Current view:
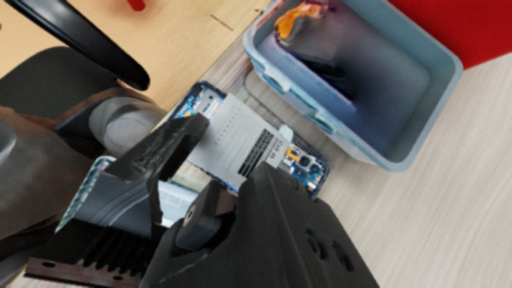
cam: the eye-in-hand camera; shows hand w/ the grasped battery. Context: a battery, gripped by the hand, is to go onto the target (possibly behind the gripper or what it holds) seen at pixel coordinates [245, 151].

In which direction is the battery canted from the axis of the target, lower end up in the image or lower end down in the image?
up
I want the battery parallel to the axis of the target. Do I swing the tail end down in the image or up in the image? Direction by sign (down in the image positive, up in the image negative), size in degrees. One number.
-10
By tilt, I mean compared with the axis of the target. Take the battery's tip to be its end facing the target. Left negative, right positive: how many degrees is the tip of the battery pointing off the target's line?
-19°
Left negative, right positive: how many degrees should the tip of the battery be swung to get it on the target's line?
19°
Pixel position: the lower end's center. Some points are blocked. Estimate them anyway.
(245, 149)
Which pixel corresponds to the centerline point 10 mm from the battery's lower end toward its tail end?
(249, 150)
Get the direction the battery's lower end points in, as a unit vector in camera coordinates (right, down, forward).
[-0.39, -0.04, 0.92]
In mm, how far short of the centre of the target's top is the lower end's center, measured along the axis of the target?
Hard to tell from nearly end-on: probably 13 to 29 mm. A side view would settle it.
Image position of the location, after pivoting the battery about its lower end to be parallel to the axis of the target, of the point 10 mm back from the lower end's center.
(245, 148)
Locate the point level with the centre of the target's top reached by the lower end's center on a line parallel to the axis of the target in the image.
(245, 151)
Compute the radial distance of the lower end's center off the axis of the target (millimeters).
0.7
